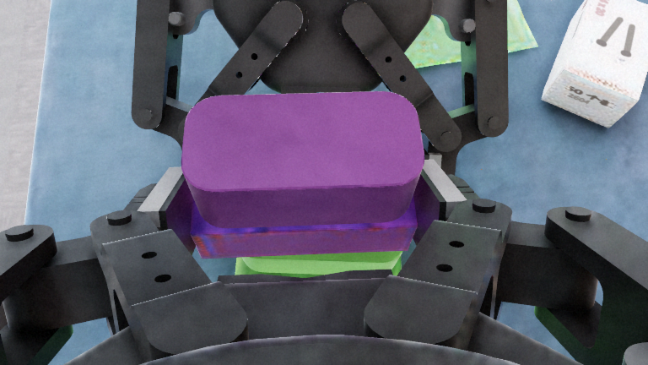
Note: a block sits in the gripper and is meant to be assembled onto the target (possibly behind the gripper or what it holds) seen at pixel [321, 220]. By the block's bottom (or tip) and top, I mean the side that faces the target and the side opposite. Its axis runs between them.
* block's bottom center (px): x=304, y=209
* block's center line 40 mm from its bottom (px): x=302, y=141
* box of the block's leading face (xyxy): [200, 163, 408, 259]
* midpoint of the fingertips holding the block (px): x=303, y=195
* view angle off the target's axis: 18.7 deg
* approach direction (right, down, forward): [-0.02, 0.39, 0.92]
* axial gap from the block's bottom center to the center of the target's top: 18 mm
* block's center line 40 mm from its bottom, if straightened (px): x=301, y=155
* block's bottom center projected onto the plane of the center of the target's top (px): x=305, y=226

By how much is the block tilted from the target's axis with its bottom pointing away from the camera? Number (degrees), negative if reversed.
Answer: -5.9

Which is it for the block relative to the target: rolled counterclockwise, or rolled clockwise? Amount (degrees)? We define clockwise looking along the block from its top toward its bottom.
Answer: counterclockwise, 4.3 deg

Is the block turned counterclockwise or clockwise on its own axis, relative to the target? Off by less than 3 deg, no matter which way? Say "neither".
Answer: counterclockwise

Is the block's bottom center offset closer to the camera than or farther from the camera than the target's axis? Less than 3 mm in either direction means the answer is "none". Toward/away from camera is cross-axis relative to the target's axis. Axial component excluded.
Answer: none

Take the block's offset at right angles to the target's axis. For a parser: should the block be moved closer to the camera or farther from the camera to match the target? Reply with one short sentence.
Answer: It should be moved farther from the camera.

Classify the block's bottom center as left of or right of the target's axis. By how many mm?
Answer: left, 6 mm
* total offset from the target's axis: 6 mm
